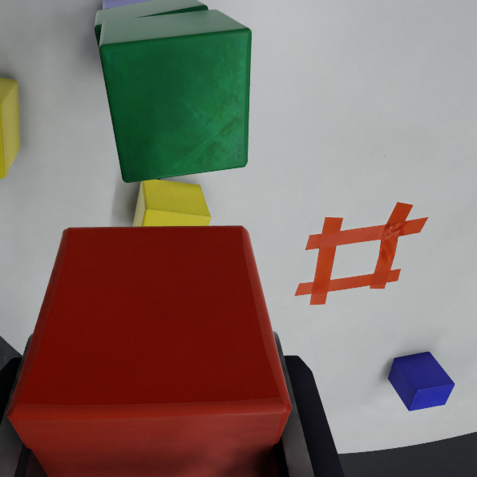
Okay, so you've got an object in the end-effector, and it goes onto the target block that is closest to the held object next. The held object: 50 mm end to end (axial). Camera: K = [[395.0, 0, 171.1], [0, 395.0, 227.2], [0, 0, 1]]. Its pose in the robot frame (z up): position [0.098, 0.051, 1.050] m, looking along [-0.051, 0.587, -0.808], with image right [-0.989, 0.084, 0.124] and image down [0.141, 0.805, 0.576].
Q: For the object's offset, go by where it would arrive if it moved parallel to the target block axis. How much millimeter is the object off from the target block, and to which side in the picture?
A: 21 mm to the left
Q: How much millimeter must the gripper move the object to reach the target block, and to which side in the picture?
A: 21 mm to the right
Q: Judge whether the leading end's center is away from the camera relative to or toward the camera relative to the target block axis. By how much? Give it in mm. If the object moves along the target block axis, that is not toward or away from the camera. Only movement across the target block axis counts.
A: away, 33 mm
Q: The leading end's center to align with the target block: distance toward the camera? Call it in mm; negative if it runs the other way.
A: 33
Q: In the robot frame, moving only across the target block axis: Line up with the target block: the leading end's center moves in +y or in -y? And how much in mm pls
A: -y, 36 mm
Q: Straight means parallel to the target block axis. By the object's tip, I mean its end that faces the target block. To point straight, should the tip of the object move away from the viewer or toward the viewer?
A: away
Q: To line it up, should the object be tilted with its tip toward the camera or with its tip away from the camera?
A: Tilt it 4.0° with its tip away from the camera.
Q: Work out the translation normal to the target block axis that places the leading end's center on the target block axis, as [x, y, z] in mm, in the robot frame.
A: [-16.5, -35.7, 0.0]
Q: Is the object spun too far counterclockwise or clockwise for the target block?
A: Clockwise
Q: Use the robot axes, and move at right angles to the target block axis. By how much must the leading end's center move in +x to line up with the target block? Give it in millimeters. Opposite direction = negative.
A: -16
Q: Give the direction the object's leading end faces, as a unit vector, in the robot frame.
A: [-0.12, -0.08, -0.99]
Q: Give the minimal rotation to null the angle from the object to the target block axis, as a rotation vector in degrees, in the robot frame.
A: [5, -7, 0]
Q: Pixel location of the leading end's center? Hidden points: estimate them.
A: (158, 284)
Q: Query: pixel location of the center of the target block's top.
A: (181, 113)
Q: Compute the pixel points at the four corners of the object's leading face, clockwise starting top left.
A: (61, 224), (249, 222), (231, 331), (88, 333)
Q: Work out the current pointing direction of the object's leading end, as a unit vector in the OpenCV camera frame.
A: [-0.01, -0.65, 0.76]
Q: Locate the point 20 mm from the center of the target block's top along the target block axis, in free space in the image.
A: (191, 136)
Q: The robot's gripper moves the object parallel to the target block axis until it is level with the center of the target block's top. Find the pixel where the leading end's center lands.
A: (147, 206)
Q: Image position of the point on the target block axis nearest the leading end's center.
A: (207, 175)
